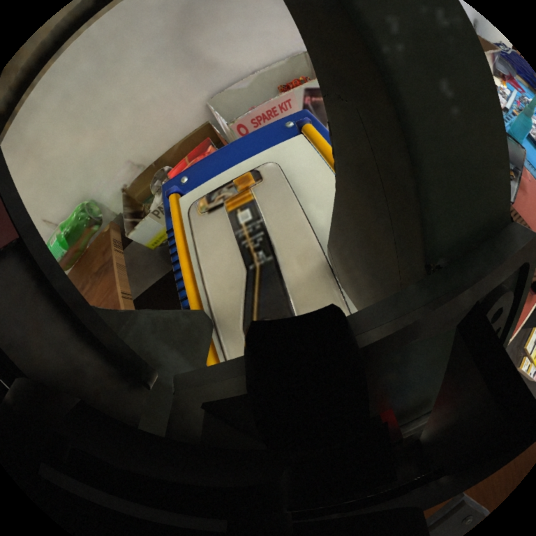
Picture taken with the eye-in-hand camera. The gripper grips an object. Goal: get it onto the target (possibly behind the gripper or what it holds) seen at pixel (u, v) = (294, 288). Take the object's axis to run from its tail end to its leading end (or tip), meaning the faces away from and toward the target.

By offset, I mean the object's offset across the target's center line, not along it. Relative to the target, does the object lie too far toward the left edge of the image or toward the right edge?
It lies too far toward the left edge.

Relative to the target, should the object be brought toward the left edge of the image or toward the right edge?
It should be brought toward the right edge.
